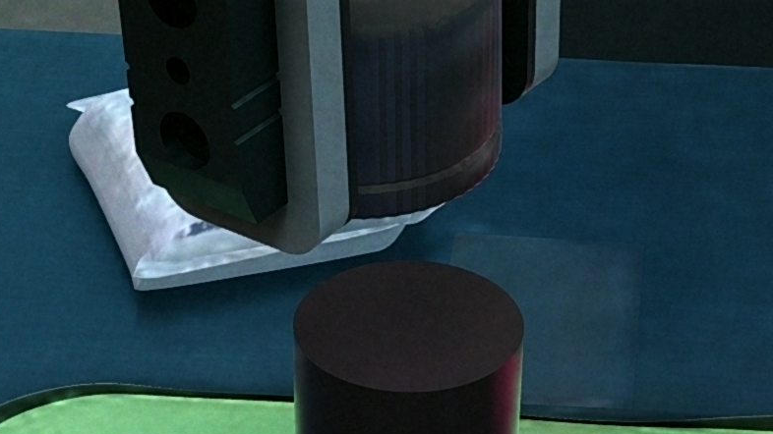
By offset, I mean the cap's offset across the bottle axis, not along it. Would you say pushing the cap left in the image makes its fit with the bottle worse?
Yes
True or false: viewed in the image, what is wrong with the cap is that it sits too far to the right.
False
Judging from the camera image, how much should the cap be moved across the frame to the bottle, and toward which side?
6.0 mm toward the right
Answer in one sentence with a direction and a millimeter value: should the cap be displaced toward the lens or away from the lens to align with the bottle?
It should be displaced 1.5 mm away from the lens.
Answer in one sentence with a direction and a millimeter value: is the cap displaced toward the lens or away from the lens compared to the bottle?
It is displaced 1.5 mm toward the lens.
